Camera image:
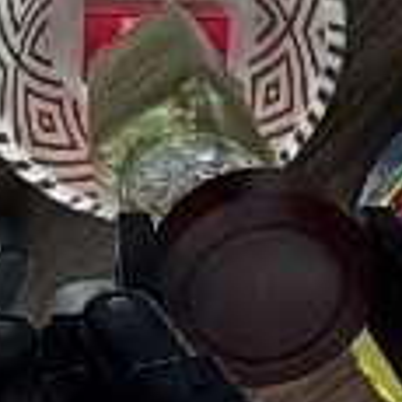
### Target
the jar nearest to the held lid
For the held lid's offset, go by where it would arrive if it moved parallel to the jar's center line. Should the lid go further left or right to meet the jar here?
left

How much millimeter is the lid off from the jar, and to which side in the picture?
8.5 mm to the right

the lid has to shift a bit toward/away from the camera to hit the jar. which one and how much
away, 4.3 mm

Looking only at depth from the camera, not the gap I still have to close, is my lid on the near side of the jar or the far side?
It's on the near side.

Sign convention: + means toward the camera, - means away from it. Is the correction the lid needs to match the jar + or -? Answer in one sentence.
The correction is -.
